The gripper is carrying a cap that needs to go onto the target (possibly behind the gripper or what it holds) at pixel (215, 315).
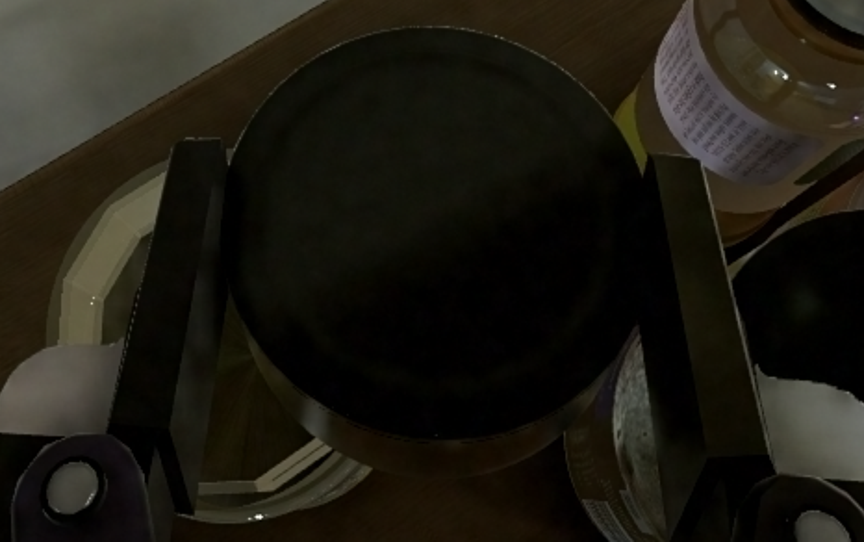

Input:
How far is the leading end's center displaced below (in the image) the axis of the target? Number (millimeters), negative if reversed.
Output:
-5.1
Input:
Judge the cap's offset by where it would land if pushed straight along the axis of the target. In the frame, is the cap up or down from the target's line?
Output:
It's up from the line in the frame.
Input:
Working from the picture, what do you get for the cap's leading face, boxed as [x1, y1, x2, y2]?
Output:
[239, 100, 624, 479]
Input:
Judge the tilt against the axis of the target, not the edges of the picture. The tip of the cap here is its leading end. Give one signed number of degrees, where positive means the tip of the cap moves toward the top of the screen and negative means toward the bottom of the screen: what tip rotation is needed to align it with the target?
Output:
10
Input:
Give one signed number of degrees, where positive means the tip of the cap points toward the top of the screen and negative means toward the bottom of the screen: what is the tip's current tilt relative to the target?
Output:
-10
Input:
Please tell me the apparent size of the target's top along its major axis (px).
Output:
349 px
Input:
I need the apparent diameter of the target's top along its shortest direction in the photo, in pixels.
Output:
313 px
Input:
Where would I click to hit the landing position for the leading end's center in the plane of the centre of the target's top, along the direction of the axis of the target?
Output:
(427, 278)
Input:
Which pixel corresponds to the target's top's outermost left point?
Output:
(54, 317)
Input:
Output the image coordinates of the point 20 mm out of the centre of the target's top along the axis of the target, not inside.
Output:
(190, 294)
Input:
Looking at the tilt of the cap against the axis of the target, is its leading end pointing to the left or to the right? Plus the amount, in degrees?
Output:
Left, 1°
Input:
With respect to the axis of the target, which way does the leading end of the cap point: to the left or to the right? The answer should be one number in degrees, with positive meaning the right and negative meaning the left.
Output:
-1
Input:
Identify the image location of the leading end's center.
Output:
(429, 268)
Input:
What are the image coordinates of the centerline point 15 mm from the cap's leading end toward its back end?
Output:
(431, 226)
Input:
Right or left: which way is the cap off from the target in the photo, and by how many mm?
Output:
Right, 31.6 mm
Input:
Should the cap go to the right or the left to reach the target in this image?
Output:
The left
